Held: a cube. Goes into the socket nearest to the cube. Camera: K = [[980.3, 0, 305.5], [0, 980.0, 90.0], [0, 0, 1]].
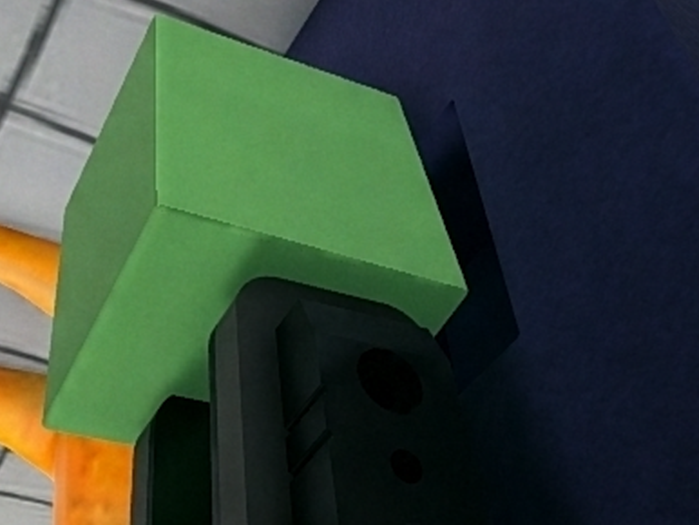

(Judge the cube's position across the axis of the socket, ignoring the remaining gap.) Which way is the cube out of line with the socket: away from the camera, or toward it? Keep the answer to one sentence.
It is out of line away from the camera.

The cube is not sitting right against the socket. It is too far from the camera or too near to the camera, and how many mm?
Too far from the camera, by 1 mm.

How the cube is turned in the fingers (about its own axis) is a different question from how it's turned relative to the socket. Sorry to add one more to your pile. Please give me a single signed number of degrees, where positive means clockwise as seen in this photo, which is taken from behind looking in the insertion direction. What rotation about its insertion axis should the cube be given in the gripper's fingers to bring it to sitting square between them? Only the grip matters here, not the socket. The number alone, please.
6.6

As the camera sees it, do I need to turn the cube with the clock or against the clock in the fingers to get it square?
with

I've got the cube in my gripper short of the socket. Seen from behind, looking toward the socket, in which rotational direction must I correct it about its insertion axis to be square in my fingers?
Clockwise

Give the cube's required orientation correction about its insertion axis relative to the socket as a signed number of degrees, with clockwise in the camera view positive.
6.1°
